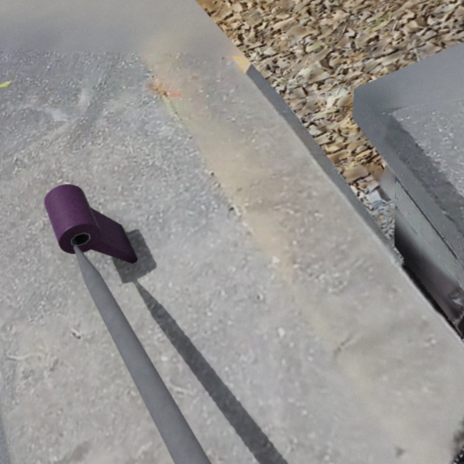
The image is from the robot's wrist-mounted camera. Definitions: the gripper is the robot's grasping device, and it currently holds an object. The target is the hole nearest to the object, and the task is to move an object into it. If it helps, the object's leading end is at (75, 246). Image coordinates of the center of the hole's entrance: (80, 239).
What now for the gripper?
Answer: Swing the object's tail end 4.5° left and 11.6° away from the camera, pivoting on its leading end. Shift the object 3.5 mm right and 2.3 mm towards the camera. Then push it straight in.
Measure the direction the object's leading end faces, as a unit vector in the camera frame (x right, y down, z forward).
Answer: [-0.47, -0.62, 0.64]
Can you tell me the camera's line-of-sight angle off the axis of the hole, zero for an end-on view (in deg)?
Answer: 49.8
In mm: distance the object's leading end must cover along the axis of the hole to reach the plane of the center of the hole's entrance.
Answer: 1.4 mm
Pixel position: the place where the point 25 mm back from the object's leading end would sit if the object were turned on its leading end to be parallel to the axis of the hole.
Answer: (91, 287)
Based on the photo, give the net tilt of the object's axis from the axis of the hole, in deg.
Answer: 12.4
